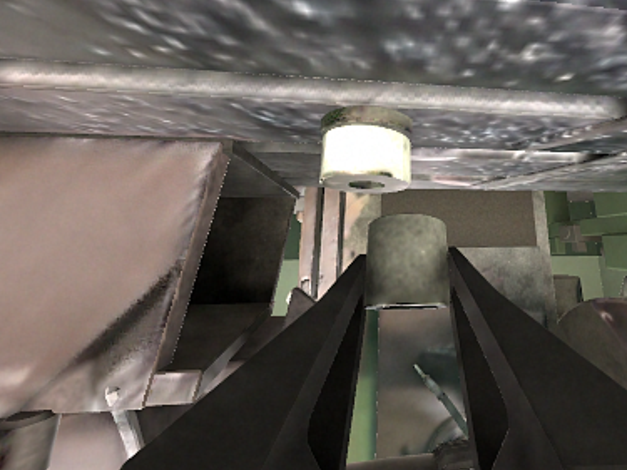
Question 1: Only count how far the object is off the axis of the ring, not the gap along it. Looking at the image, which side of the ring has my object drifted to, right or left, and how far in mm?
Right, 18.4 mm
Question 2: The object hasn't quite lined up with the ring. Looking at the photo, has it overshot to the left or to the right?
It has overshot to the right.
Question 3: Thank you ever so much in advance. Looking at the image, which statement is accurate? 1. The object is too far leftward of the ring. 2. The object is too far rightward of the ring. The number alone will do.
2
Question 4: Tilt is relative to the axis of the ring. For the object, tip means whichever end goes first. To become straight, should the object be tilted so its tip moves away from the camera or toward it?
It should be tilted so its tip moves toward the camera.
